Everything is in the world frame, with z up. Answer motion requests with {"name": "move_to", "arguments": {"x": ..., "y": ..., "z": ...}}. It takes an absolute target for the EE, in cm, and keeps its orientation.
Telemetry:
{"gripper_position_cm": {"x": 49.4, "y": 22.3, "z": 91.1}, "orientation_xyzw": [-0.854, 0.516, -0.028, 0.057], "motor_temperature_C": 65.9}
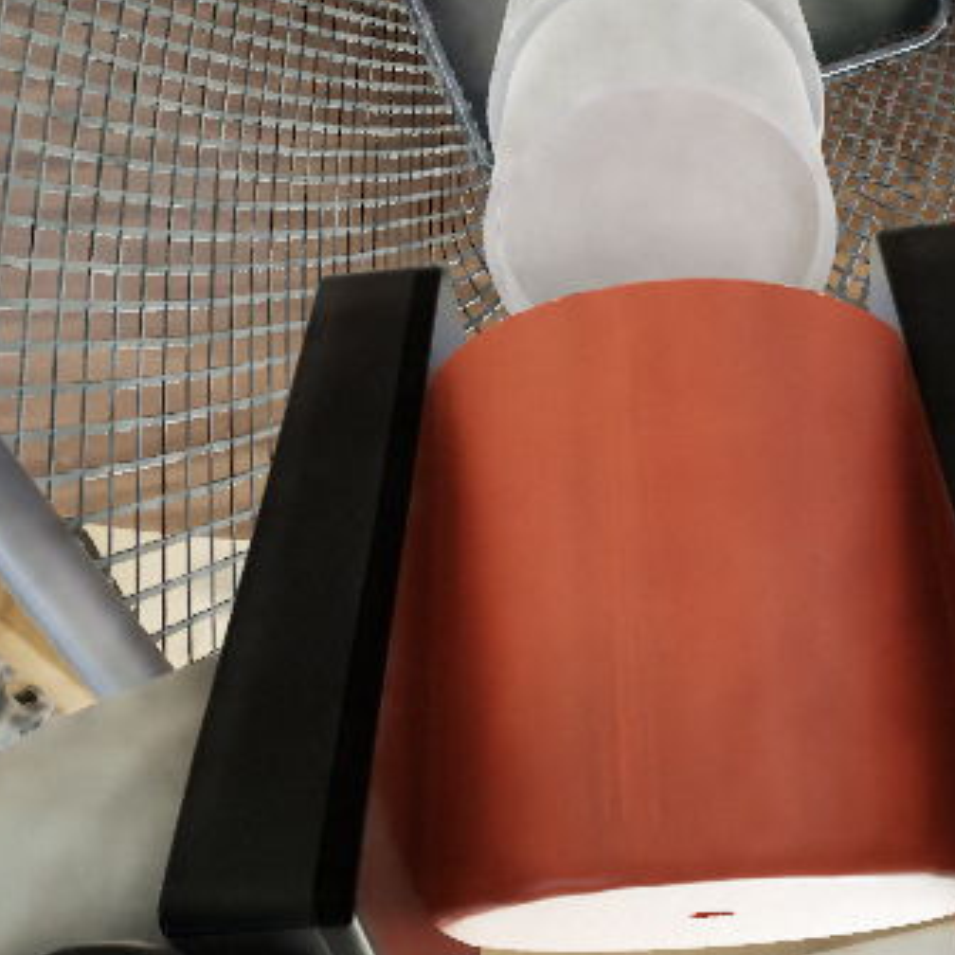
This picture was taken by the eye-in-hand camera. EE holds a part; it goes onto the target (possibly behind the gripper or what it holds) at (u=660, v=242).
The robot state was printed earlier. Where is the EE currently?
{"x": 49.4, "y": 22.3, "z": 91.1}

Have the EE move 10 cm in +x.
{"name": "move_to", "arguments": {"x": 59.4, "y": 22.3, "z": 91.1}}
